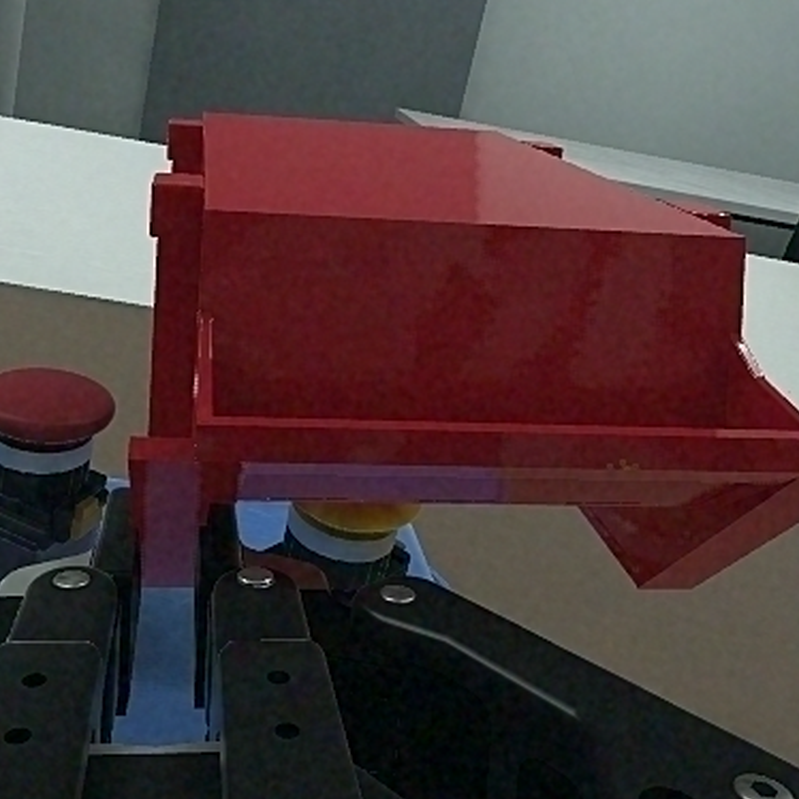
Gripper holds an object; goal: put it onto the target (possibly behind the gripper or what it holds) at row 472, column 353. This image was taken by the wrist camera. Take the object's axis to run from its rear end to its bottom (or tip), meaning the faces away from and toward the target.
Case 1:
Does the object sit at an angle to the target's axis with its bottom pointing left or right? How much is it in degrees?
7 degrees right
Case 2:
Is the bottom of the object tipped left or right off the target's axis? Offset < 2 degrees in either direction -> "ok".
Right
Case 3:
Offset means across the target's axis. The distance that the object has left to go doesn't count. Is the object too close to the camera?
Yes.
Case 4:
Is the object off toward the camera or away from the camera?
toward the camera
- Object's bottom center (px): [364, 430]
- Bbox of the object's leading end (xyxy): [136, 333, 695, 592]
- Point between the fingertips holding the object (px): [169, 540]
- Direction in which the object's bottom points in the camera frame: [-0.08, 0.97, 0.24]
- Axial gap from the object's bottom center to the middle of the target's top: 13.7 mm
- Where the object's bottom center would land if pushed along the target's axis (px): [353, 476]
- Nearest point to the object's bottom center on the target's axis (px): [364, 427]
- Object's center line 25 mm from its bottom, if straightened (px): [384, 344]
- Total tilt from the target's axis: 7 degrees
